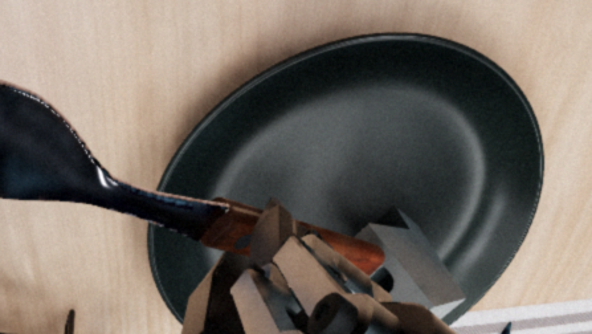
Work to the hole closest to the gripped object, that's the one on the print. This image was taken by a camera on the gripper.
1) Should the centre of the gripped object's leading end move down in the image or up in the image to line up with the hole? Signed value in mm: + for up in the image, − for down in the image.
-10.1
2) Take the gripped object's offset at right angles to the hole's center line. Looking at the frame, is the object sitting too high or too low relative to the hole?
Too high
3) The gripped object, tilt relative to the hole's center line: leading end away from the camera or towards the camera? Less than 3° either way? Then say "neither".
towards
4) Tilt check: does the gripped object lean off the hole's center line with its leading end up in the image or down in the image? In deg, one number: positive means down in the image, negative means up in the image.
+7
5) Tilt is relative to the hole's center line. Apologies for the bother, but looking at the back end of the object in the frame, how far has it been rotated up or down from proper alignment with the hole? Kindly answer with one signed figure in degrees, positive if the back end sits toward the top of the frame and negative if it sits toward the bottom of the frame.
+7°
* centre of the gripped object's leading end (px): [368, 262]
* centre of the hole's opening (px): [371, 286]
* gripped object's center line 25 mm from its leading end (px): [339, 254]
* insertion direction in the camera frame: [0.45, 0.09, 0.89]
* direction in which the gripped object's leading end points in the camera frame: [0.52, 0.20, 0.83]
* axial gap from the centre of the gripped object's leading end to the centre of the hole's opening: 3.6 mm
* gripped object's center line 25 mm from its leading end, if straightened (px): [344, 262]
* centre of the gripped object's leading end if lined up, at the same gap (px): [368, 286]
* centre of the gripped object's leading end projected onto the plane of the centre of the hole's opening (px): [371, 262]
